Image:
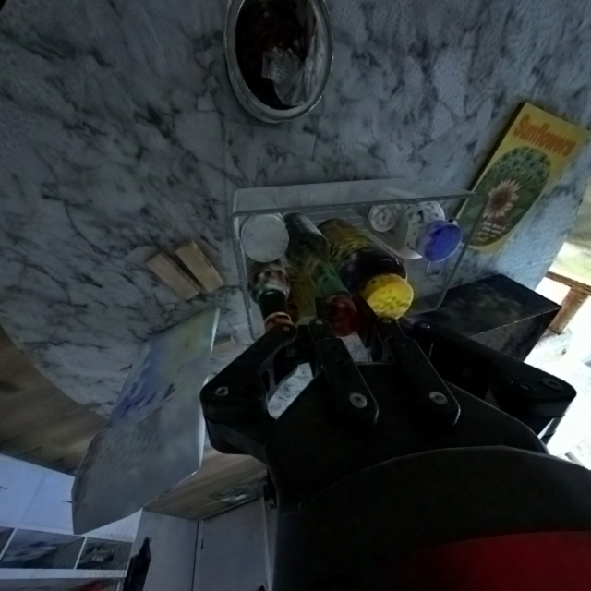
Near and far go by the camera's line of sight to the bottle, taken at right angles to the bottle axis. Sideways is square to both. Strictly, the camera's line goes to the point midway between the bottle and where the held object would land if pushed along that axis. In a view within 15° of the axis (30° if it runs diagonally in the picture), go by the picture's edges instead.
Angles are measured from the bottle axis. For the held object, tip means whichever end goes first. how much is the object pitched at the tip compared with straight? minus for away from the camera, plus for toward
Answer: -14°
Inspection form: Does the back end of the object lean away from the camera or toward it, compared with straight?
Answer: The back end leans 14° toward the camera.
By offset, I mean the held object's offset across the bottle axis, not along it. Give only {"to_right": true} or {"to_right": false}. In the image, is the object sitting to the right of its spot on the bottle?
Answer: {"to_right": false}
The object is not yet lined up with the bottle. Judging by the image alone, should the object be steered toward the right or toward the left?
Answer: Toward the right
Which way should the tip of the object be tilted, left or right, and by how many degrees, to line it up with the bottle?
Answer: Left, 6 degrees
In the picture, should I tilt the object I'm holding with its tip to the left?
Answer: Yes
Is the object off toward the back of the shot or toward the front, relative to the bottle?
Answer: Toward the front
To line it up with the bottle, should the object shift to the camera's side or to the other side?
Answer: the other side
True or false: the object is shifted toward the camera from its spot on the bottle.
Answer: True
